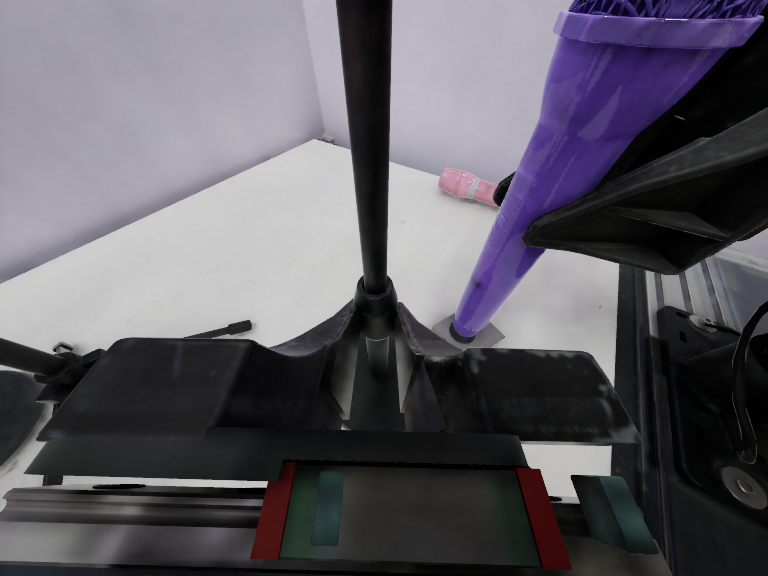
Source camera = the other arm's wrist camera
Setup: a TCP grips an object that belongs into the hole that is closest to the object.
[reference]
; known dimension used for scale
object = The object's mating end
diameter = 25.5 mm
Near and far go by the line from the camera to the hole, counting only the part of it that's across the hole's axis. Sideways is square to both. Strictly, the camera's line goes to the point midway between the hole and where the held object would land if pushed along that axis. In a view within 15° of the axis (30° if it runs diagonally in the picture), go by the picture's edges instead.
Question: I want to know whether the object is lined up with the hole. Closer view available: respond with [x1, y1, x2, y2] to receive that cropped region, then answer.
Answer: [400, 270, 500, 370]
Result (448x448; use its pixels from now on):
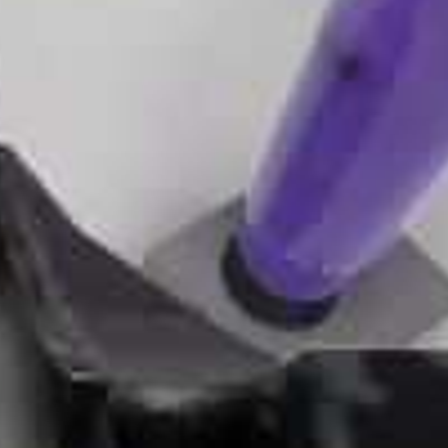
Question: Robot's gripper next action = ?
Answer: Shift the object 0.5 cm to the near side. Then push it straight in.
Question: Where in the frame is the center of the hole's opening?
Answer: (279, 275)
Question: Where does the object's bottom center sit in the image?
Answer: (292, 252)
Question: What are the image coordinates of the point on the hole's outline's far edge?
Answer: (303, 234)
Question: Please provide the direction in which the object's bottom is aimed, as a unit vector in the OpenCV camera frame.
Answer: [0.00, 0.61, 0.80]
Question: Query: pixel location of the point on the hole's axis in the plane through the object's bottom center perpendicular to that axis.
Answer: (284, 266)
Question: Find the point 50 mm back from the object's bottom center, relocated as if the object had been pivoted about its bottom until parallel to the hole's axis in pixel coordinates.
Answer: (368, 126)
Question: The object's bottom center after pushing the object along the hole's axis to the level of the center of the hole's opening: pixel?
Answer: (287, 261)
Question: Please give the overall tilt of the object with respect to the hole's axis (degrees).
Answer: 0.4 degrees
